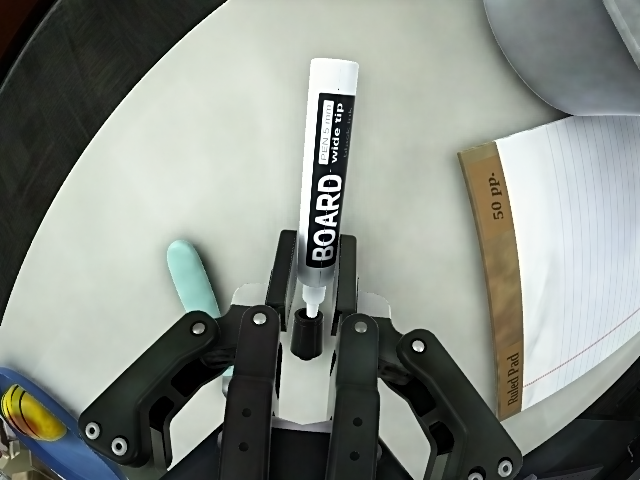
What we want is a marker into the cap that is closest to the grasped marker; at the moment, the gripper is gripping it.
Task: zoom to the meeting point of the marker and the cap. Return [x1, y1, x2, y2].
[250, 250, 350, 350]
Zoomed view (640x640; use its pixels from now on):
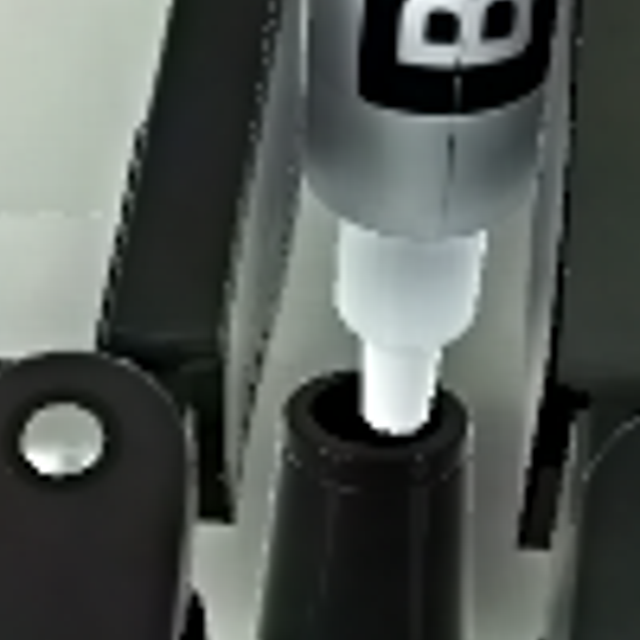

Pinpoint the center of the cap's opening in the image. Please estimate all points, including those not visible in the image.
[377, 411]

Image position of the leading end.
[395, 419]

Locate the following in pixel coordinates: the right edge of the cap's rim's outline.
[444, 416]

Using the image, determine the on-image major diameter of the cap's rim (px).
134 px

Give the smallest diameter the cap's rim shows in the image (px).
66 px

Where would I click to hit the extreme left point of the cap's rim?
[309, 406]

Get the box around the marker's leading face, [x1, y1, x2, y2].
[361, 396, 428, 442]

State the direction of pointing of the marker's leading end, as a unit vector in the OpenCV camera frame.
[-0.08, 0.87, 0.48]

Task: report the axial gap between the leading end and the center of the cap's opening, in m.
0.003 m

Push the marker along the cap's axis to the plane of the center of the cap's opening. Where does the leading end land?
[392, 450]

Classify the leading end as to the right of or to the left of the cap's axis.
Right

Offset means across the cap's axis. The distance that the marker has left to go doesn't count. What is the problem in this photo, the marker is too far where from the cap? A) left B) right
B

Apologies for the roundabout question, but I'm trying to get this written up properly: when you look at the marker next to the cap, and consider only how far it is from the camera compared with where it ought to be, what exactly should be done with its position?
Move it farther from the camera

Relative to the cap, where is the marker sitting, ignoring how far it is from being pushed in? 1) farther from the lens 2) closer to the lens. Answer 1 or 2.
2

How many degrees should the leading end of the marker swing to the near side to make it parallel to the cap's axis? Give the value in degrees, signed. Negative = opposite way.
13.0

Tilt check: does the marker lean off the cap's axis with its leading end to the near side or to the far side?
Far side

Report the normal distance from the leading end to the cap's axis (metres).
0.006 m

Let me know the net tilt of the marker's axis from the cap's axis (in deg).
13.0 degrees
